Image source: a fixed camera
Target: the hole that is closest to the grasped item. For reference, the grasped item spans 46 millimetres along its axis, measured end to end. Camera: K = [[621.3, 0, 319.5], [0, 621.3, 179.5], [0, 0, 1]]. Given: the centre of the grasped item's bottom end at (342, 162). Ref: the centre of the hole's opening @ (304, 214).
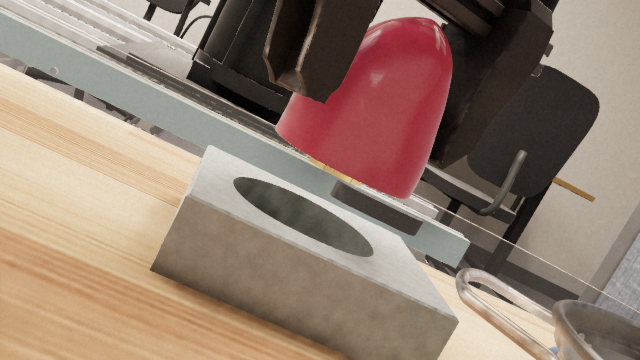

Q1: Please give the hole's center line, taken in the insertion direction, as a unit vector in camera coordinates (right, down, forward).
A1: [-0.46, 0.87, 0.16]
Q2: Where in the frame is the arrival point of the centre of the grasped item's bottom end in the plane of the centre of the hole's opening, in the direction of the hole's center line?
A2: (314, 214)
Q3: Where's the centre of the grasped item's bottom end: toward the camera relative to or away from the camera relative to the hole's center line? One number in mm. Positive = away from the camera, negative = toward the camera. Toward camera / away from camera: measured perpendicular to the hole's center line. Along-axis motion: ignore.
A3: 5.7
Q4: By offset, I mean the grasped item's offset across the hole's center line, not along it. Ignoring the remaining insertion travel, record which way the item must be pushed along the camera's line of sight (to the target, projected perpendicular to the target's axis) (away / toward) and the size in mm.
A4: Toward, 5.7 mm
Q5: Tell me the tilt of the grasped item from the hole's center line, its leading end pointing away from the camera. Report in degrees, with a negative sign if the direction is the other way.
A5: 1
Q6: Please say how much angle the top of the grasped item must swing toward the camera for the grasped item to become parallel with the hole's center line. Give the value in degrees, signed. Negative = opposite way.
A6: -1
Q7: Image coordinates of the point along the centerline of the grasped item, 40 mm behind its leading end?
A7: (411, 31)
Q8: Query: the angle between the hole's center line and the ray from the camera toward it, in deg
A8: 77°
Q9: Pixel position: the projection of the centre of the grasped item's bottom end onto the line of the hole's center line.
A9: (332, 160)
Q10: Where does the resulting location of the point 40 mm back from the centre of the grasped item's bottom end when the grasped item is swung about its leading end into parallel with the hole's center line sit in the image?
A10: (411, 32)
